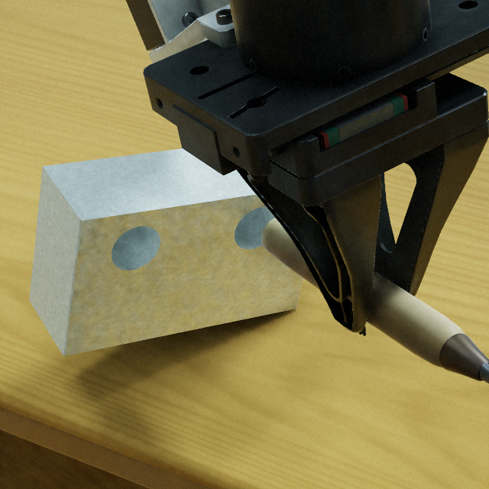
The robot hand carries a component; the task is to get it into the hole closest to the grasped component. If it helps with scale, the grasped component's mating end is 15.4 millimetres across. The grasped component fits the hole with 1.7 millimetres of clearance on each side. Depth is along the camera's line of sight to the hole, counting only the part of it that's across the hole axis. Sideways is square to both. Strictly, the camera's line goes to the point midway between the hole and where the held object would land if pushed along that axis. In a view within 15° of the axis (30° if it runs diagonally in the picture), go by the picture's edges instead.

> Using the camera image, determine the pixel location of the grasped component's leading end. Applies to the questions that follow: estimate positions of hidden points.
[273, 232]
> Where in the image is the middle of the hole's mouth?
[256, 228]
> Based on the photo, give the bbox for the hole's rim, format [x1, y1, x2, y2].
[234, 207, 278, 249]
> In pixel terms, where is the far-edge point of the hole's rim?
[268, 241]
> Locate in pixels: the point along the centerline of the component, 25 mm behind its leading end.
[312, 258]
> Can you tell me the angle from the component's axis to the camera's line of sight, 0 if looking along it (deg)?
42
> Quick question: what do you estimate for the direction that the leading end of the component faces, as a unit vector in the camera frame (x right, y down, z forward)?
[-0.54, -0.38, 0.75]
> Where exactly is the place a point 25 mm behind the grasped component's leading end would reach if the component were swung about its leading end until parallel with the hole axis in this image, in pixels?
[307, 271]
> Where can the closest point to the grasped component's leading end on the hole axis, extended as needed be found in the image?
[263, 236]
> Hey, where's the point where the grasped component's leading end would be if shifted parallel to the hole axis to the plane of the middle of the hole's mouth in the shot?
[266, 224]
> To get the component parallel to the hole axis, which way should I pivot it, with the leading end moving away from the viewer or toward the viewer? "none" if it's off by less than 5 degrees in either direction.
Toward
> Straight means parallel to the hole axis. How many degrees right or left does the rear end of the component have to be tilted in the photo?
10° left.
